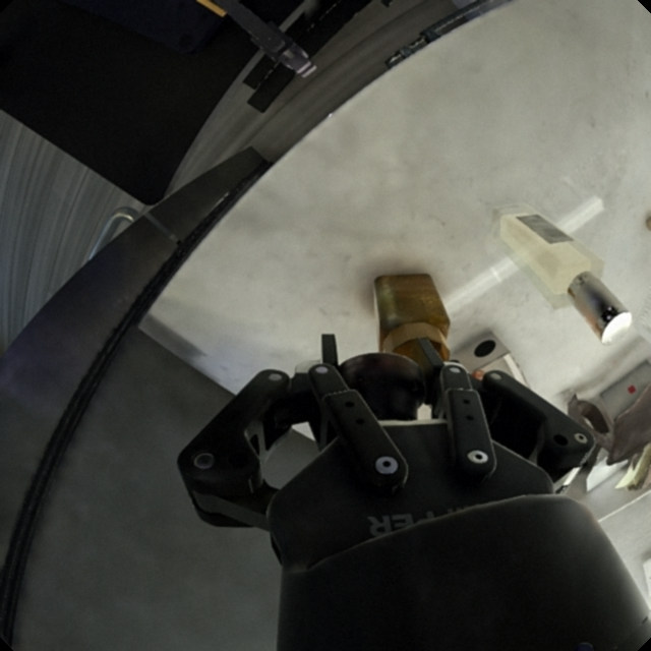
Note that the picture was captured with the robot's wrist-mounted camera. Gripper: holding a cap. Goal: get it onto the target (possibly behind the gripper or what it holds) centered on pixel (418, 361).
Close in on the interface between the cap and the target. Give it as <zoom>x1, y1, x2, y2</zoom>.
<zoom>220, 240, 500, 520</zoom>
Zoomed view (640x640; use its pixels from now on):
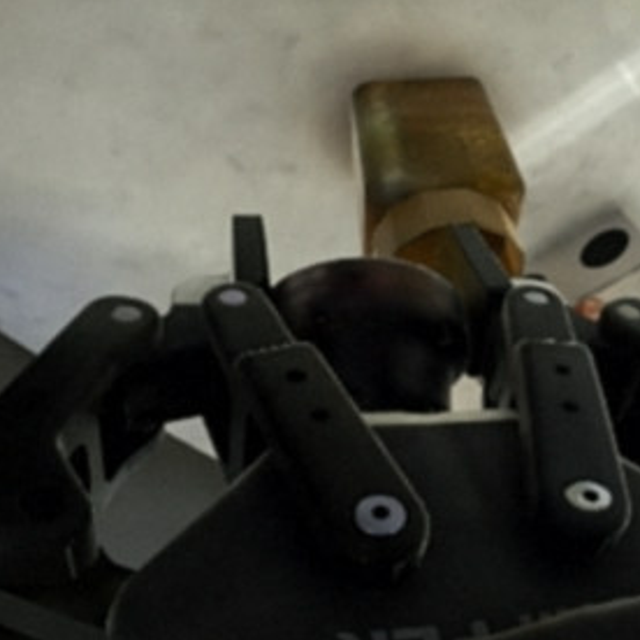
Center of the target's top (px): (452, 278)
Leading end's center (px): (358, 315)
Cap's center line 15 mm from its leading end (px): (361, 373)
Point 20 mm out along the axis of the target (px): (468, 340)
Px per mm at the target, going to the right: 3.9
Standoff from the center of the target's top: 20 mm
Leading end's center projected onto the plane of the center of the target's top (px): (350, 253)
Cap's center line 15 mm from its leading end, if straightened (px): (365, 370)
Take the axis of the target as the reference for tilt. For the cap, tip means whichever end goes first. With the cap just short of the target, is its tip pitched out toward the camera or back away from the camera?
Out toward the camera
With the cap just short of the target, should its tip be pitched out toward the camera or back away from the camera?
Back away from the camera
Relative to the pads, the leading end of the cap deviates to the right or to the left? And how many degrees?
4° right
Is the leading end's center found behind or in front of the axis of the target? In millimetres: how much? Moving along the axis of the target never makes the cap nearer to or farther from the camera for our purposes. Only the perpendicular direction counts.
17 mm in front
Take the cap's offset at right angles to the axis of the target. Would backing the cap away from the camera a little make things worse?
No
